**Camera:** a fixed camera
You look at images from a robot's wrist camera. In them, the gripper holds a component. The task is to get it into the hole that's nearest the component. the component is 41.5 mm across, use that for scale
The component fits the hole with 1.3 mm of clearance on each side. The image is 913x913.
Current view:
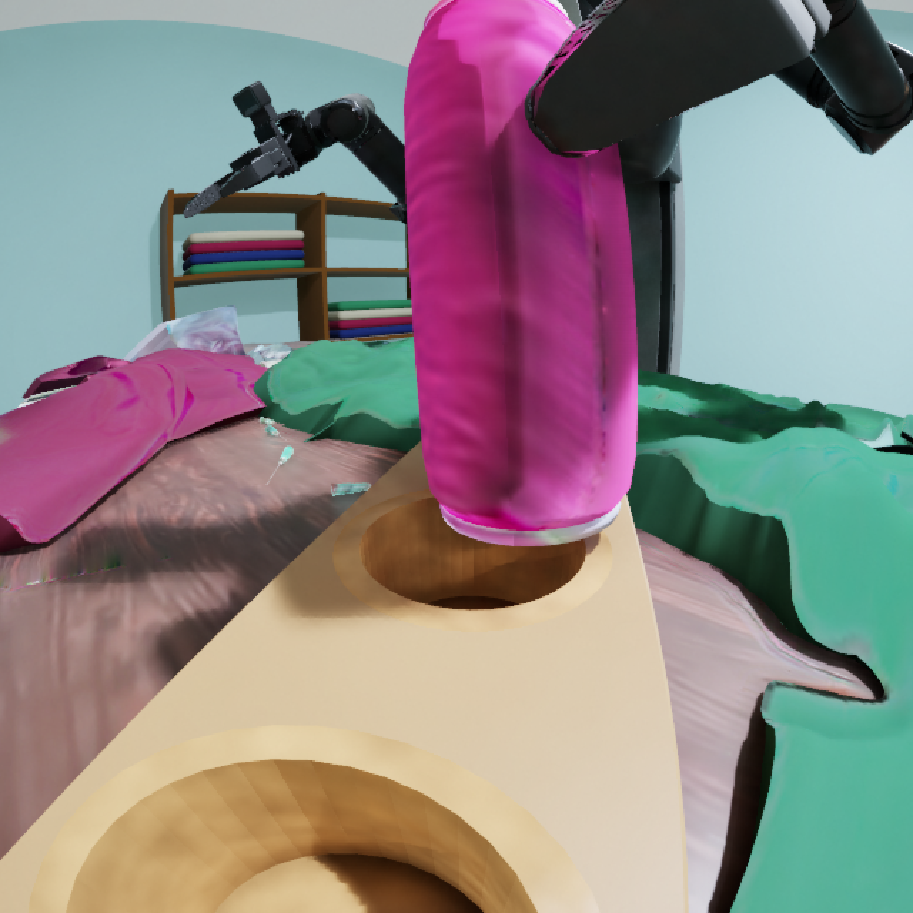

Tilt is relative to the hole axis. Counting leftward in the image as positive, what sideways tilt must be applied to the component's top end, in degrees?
-4°
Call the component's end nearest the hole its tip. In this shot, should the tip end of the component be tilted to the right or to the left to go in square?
It should be tilted to the left.
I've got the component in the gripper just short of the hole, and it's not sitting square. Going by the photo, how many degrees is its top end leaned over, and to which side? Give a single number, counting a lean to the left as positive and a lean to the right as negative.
4°
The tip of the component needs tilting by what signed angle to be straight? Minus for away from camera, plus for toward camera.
-3°
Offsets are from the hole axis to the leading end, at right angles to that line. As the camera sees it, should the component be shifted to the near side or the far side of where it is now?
the near side
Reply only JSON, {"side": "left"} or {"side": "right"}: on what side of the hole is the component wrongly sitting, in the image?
{"side": "right"}
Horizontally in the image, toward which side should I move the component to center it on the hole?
The left.
